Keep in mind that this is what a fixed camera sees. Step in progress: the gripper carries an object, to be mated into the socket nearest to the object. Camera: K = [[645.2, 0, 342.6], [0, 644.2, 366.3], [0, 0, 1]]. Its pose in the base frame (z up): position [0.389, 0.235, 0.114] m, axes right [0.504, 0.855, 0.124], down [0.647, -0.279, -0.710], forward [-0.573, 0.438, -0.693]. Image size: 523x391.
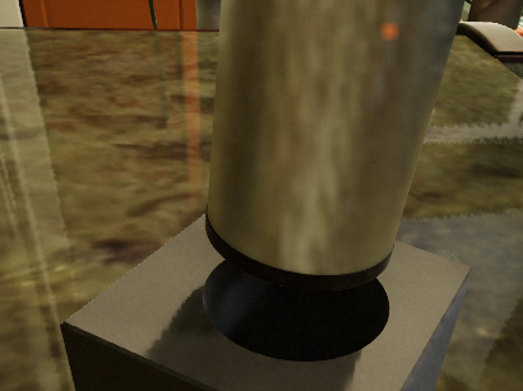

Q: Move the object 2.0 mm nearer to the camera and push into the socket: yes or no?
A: No. Tilt the object's rear end 4 degrees to the left, pivoting on its leading end. Then make that move, and push it straight in.

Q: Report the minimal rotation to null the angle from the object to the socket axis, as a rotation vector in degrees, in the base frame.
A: [5, -1, 0]

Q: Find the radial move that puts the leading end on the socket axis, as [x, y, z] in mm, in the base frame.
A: [2.0, -0.6, 0.0]

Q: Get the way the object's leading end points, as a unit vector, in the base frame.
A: [-0.01, -0.08, -1.00]

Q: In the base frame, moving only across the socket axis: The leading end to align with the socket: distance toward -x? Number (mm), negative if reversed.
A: -2.0

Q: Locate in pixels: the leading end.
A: [300, 235]

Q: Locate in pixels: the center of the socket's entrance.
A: [297, 296]

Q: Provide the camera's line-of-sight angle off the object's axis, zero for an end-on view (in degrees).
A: 59 degrees

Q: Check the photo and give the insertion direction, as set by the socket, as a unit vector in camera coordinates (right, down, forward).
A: [-0.12, 0.71, 0.69]

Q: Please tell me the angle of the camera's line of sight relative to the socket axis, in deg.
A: 52 degrees

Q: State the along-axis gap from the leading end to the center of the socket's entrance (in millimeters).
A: 11.3 mm

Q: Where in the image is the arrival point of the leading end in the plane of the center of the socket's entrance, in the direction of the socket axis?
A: [295, 289]
